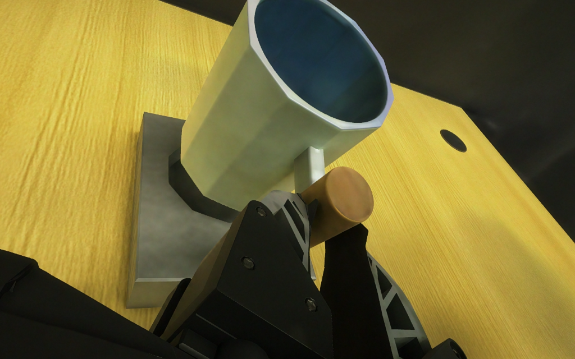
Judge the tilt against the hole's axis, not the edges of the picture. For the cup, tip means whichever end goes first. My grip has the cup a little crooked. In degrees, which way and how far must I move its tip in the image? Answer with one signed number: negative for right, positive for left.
-8°

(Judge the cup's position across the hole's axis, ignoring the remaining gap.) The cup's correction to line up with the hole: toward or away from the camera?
Away

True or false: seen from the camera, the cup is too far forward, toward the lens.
True

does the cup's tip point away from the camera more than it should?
yes

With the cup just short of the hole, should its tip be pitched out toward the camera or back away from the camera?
Out toward the camera
